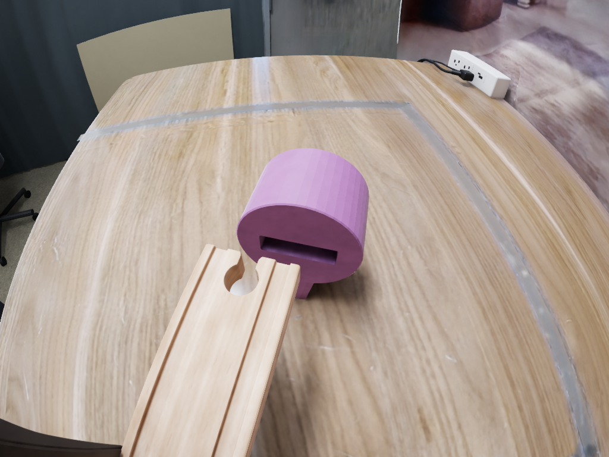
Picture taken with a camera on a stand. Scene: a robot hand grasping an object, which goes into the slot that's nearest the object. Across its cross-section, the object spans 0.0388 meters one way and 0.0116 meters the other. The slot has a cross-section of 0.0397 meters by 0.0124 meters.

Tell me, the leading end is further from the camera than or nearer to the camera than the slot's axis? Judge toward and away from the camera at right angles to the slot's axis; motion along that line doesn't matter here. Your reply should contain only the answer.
nearer

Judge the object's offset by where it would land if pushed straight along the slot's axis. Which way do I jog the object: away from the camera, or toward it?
away

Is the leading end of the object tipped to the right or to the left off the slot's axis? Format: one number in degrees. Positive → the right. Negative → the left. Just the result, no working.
0.7

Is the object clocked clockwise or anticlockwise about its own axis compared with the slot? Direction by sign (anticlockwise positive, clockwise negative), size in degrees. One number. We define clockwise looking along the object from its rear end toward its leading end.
0.5
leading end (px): (253, 261)
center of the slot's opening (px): (297, 250)
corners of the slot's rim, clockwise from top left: (258, 235), (338, 251), (335, 265), (260, 249)
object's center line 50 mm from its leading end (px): (208, 383)
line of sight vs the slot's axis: 56.3 deg
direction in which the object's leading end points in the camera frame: [0.23, -0.76, 0.61]
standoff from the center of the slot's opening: 24.8 mm
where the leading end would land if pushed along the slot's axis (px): (270, 215)
